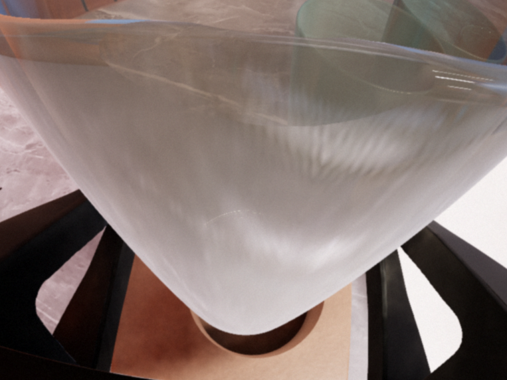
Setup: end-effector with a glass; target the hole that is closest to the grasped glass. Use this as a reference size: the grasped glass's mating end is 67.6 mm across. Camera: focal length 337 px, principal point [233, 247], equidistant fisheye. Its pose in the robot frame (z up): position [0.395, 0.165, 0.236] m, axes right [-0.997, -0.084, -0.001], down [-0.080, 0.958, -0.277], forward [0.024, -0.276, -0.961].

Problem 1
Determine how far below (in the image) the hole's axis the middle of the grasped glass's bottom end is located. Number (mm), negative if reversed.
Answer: -5.6
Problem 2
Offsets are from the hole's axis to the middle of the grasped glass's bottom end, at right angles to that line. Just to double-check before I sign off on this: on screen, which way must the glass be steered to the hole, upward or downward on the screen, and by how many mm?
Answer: Downward, 5.6 mm
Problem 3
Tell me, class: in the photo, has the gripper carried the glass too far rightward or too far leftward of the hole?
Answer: It has carried it too far leftward.
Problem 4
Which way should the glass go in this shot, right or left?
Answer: It should go right.
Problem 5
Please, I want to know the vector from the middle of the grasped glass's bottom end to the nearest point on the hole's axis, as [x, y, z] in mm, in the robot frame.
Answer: [-6.3, 5.0, 0.0]
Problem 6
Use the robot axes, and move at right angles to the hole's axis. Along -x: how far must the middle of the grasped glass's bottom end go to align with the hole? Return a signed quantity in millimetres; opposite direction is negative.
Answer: 6.3
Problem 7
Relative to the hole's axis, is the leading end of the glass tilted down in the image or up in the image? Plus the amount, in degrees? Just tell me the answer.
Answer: Down, 8 degrees
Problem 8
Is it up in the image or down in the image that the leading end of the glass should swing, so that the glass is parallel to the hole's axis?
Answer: Up
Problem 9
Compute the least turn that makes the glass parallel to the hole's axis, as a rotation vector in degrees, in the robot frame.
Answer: [-8, 0, 0]
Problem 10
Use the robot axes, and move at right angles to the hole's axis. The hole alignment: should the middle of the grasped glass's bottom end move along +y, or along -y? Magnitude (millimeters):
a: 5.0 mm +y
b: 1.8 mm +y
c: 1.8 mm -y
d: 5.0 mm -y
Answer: a
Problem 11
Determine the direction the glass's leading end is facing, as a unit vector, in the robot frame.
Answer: [0.00, 0.14, -0.99]
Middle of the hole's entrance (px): [256, 287]
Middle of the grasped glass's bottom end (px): [245, 272]
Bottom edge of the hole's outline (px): [257, 358]
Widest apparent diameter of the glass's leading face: 126 px
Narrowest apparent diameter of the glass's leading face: 118 px
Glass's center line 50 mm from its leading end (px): [251, 220]
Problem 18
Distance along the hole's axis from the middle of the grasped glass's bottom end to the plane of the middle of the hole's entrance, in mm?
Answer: Hard to tell when looking along the axis: about 0 to 14 mm. A look from the side would settle it.
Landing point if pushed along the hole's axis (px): [244, 276]
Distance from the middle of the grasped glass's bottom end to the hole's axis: 8.1 mm
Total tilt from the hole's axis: 8 degrees
